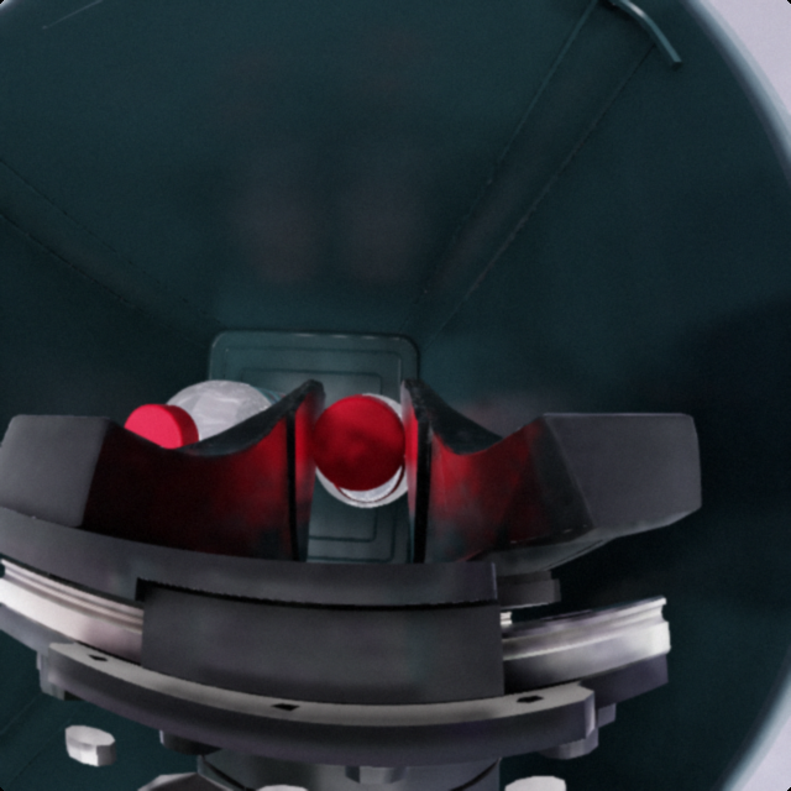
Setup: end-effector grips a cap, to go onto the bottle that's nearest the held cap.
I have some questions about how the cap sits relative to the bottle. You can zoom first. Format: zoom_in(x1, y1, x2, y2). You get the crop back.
zoom_in(250, 340, 450, 540)
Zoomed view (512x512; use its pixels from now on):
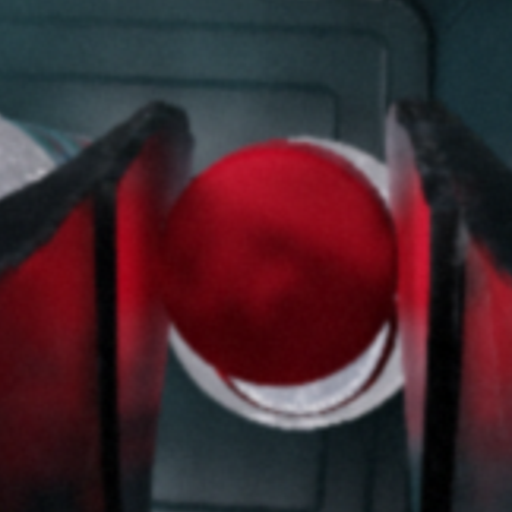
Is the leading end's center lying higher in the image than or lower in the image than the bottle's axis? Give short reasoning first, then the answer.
Leading end at (284, 254), bottle at (298, 331)
Gap along the axis ≈ 5.5 mm
Pushed straight on, it lands at (285, 251)
Its miss has a component of 80.2 px toward the top of the picture
Scale that way ≈ 6.89 px/mm
Offset = 80.2 / 6.89 = 11.6 mm
=> Higher
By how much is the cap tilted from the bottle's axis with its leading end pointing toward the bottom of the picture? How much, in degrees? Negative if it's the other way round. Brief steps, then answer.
Leading end at (284, 254)
10 mm back along its center line: (277, 267)
If it were straight, that would be at (282, 258)
The difference has a component of 8.6 px toward the bottom of the picture
At about 7.78 px/mm, that's 8.6 / 7.78 = 1.1 mm
Its rear end leans asin(1.1 / 10) = 6° that way, so its leading end points toward the top of the picture
=> -6
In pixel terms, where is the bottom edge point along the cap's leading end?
(286, 364)
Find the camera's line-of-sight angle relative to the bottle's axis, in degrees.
8
